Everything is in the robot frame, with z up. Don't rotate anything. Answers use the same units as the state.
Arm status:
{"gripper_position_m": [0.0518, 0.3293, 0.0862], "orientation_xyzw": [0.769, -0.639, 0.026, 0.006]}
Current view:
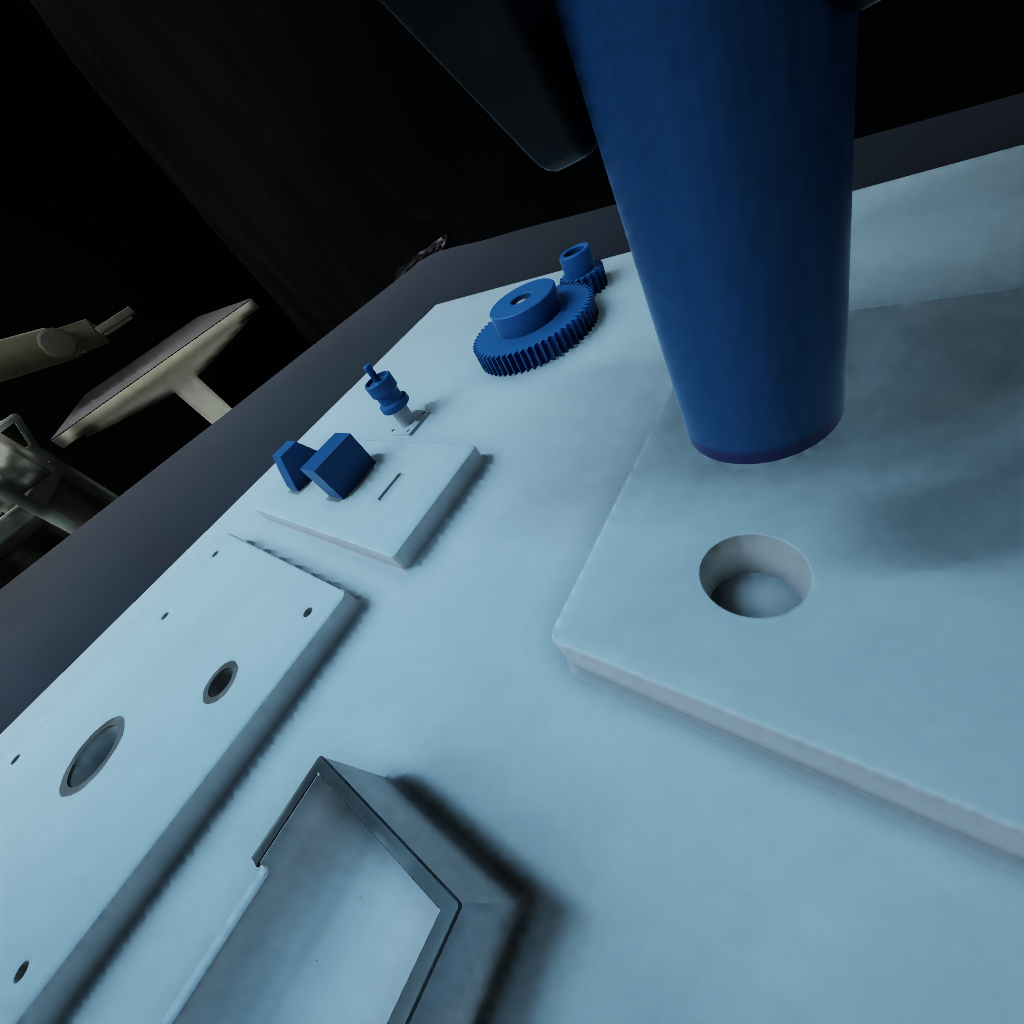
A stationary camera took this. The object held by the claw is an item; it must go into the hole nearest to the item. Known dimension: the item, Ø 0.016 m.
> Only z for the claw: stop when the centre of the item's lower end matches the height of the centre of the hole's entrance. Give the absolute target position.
[0.0518, 0.3293, 0.0522]

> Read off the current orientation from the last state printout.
[0.769, -0.639, 0.026, 0.006]
